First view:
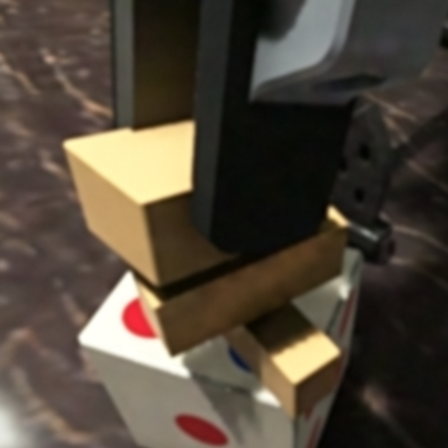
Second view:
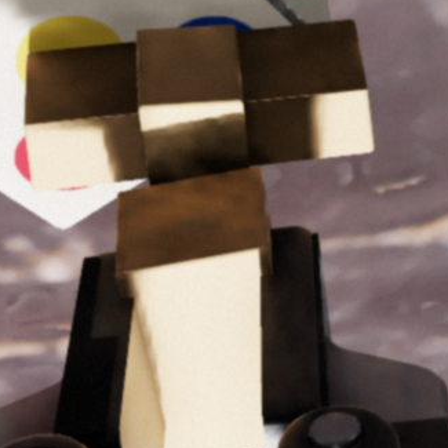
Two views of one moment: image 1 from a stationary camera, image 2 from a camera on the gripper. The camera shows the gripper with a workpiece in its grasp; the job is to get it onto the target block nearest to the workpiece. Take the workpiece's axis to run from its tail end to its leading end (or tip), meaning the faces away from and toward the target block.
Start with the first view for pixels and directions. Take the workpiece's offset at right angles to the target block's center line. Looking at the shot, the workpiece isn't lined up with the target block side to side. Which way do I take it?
Right
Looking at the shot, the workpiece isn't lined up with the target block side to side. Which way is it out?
Left
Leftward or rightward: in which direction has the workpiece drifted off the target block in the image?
Leftward
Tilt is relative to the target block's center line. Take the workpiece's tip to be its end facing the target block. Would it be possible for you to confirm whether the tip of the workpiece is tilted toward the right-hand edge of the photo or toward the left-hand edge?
It is tilted toward the left-hand edge.
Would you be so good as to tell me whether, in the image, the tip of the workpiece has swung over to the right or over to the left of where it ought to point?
It has swung 4° over to the left.
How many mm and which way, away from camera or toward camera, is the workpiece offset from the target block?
2 mm toward the camera.
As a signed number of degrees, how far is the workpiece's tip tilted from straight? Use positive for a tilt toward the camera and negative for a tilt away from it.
+3°
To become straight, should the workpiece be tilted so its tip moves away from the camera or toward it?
It should be tilted so its tip moves away from the camera.
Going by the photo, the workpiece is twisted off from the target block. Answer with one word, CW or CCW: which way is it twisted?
CCW
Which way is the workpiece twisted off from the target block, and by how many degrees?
Counterclockwise, 4°
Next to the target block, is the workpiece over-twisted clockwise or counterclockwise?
counterclockwise
